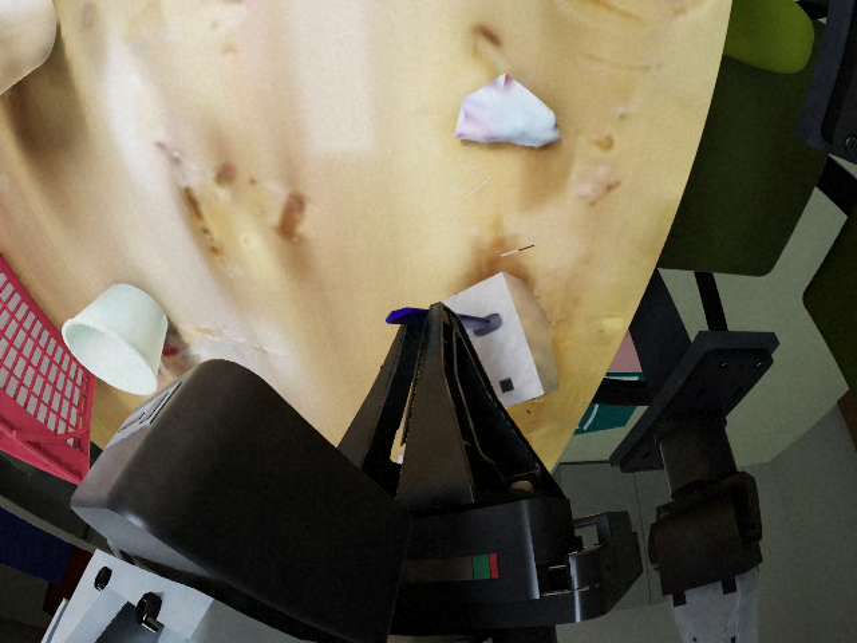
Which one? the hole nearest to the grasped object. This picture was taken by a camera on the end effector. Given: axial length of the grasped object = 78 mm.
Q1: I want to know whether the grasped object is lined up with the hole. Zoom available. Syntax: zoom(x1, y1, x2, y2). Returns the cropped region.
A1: zoom(410, 240, 550, 380)
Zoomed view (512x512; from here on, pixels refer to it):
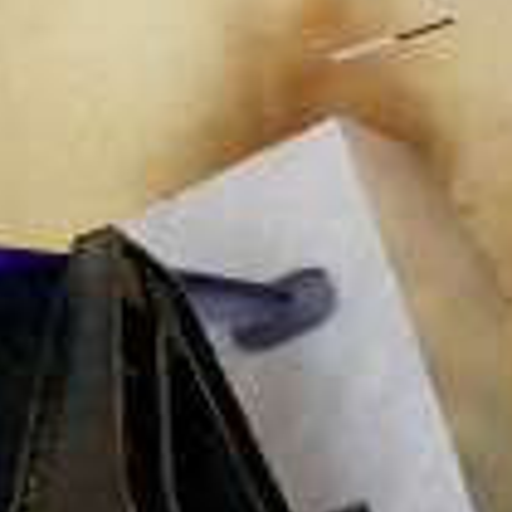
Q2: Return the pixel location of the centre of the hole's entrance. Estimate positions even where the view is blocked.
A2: (281, 309)
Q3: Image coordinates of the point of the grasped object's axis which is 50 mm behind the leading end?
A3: (93, 288)
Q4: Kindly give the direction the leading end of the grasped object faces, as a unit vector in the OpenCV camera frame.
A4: [0.49, 0.05, 0.87]
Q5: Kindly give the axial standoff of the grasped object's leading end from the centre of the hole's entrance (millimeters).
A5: 2.6 mm
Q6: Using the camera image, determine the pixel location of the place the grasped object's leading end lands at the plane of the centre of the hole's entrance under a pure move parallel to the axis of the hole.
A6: (276, 310)
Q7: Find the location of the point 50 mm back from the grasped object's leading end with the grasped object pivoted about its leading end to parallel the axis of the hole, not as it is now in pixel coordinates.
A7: (67, 274)
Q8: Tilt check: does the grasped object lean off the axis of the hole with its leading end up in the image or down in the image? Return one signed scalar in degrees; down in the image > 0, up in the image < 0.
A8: -1.2
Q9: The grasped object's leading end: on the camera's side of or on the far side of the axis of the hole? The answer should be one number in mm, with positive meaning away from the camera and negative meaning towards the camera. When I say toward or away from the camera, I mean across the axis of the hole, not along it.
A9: 0.7
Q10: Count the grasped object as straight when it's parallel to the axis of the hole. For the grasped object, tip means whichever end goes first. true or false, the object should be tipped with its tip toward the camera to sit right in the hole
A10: true
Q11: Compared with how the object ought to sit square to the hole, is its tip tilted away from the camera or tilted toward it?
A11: Away from the camera
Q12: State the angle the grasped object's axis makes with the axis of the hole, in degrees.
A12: 4.2°
